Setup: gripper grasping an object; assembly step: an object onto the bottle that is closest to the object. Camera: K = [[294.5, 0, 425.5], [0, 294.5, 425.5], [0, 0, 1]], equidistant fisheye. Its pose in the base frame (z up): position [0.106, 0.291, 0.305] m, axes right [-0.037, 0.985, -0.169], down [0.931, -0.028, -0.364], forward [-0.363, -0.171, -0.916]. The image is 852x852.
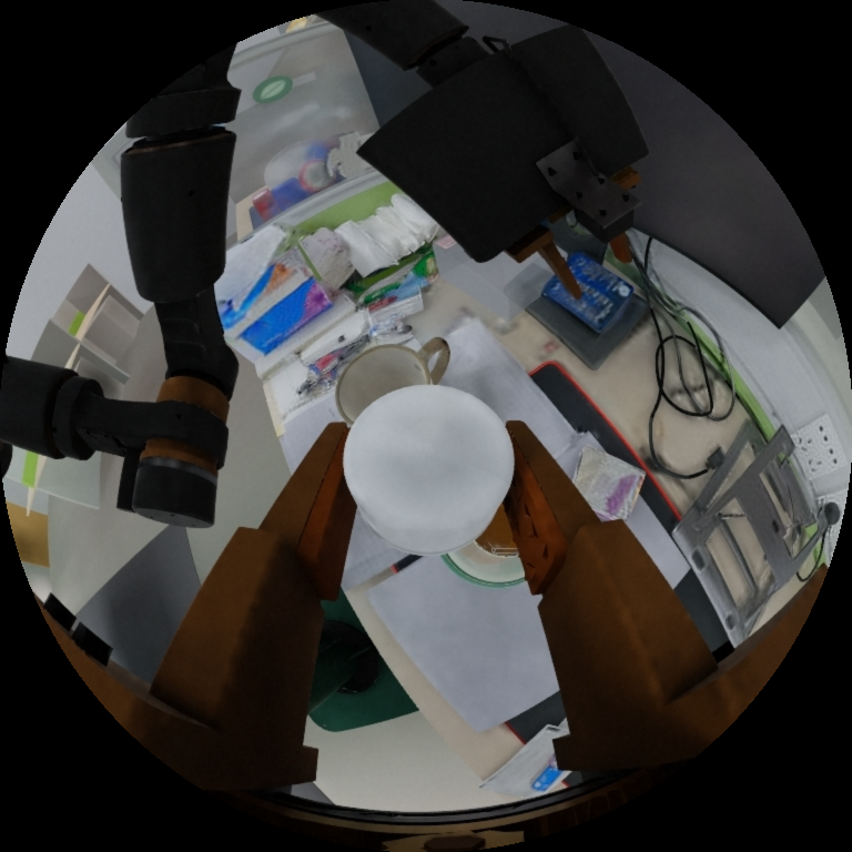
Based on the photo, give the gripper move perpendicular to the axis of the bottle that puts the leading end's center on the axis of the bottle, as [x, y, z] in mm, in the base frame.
[4.5, 20.2, 0.0]
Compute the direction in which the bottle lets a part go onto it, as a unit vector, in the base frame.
[0.00, 0.00, -1.00]
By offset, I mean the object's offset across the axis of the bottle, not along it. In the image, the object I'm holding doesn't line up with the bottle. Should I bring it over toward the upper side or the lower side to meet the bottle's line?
lower
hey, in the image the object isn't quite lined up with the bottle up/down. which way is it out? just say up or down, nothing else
up
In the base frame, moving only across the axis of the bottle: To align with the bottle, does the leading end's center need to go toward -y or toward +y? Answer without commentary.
+y
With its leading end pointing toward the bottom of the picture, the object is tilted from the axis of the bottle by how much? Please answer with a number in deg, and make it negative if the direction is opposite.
12.1
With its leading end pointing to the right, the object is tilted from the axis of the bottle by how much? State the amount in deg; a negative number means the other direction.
-10.0
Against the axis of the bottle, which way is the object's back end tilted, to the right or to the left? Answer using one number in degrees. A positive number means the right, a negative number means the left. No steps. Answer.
10.0
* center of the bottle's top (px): (510, 515)
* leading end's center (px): (427, 484)
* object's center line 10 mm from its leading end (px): (428, 463)
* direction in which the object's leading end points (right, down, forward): [-0.01, 0.56, 0.83]
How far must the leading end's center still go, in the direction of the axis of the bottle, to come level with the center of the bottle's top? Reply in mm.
Hard to tell when looking along the axis: about 20 to 31 mm. A look from the side would settle it.
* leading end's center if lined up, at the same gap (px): (525, 504)
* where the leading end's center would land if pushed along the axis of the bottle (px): (443, 501)
